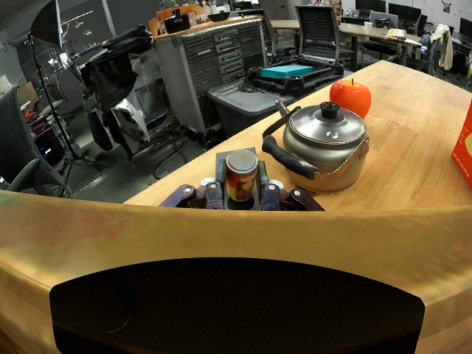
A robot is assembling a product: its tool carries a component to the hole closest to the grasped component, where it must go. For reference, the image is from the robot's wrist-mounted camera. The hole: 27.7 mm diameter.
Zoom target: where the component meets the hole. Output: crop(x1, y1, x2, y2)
crop(180, 120, 300, 240)
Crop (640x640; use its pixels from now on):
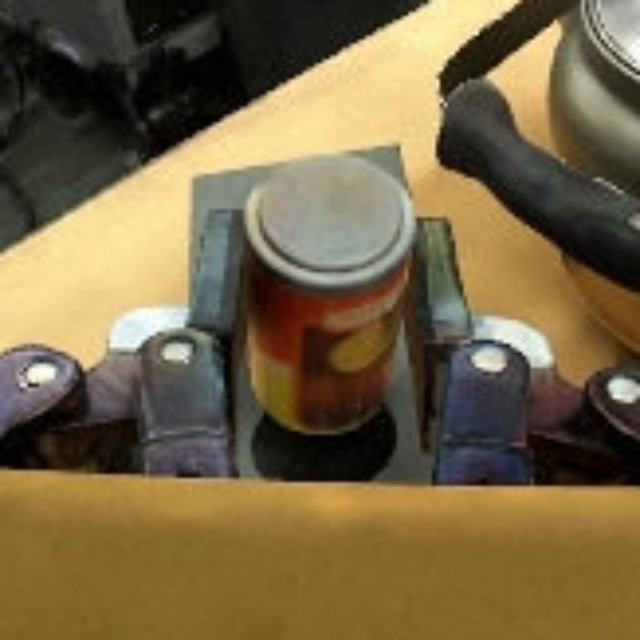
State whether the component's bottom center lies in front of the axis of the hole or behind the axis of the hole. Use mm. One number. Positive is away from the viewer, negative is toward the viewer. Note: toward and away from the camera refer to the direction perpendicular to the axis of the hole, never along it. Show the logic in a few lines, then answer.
Bottom at (321, 375), hole at (323, 439)
Gap along the axis ≈ 3.7 mm
Pushed straight in, it lands at (323, 388)
Its miss has a component of 50.0 px away from the viewer
Scale that way ≈ 3.86 px/mm
Offset = 50.0 / 3.86 = 13.0 mm
Answer: 13.0
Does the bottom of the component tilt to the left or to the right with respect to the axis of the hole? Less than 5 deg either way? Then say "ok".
Left
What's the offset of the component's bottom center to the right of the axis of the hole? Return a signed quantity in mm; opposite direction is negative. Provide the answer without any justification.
2.0
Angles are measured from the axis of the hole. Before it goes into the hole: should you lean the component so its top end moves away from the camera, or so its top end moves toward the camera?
away
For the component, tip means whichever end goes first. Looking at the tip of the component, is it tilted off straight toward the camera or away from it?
Away
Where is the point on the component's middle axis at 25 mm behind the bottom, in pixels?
(325, 301)
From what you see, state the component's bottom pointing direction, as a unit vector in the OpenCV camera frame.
[-0.02, 0.56, 0.83]
